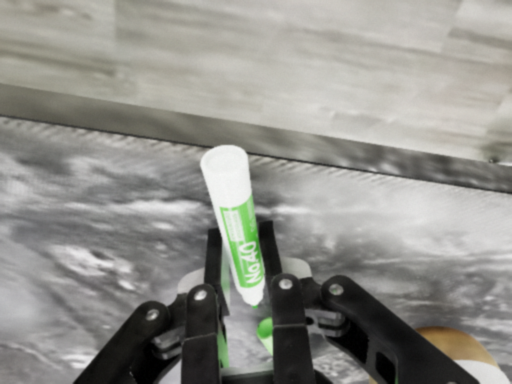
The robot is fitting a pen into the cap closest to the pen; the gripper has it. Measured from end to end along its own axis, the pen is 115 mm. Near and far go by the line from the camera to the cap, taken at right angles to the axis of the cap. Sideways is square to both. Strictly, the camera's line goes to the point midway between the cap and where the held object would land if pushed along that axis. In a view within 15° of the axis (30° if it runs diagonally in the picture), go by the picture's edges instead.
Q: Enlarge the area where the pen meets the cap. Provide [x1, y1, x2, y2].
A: [220, 250, 350, 380]
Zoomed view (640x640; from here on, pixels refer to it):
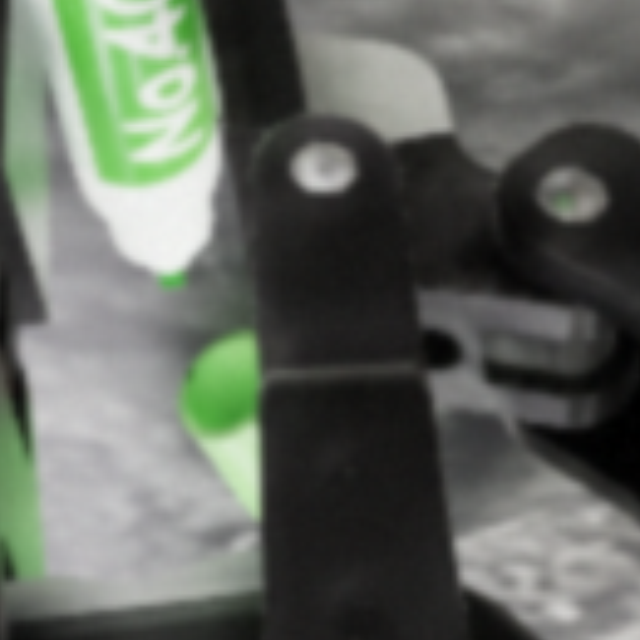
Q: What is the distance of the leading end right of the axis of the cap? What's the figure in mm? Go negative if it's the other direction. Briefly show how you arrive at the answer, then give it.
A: Leading end at [172, 276], cap at [228, 384]
Gap along the axis ≈ 23.2 mm
Pushed straight in, it lands at [264, 378]
Its miss has a component of 30.2 px right
Scale that way ≈ 7.91 px/mm
Offset = 30.2 / 7.91 = 3.8 mm
=> 3.8
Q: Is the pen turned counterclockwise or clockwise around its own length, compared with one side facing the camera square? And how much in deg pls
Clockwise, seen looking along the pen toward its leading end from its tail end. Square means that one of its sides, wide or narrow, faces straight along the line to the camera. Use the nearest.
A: Hard to tell from this view: probably between 27° clockwise and 1° counterclockwise. A closer look or another angle would help.
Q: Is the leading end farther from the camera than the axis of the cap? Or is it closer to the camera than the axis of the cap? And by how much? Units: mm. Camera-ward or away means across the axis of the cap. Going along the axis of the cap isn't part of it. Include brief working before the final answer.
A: Leading end at [172, 276], cap at [228, 384]
Gap along the axis ≈ 23.2 mm
Pushed straight in, it lands at [264, 378]
Its miss has a component of 22.0 px closer to the camera
Scale that way ≈ 5.73 px/mm
Offset = 22.0 / 5.73 = 3.8 mm
=> closer, 3.8 mm
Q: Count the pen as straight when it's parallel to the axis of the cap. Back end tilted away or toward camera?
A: toward
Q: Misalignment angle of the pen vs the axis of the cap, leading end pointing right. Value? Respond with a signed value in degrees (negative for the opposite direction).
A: -14
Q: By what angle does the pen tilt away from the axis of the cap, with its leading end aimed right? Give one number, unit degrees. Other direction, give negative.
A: -14
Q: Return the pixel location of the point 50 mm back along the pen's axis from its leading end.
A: [122, 42]
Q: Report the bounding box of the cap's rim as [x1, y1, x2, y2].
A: [186, 339, 271, 430]
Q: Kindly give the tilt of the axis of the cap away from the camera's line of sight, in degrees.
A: 45°
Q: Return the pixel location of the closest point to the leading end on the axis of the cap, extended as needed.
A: [136, 283]
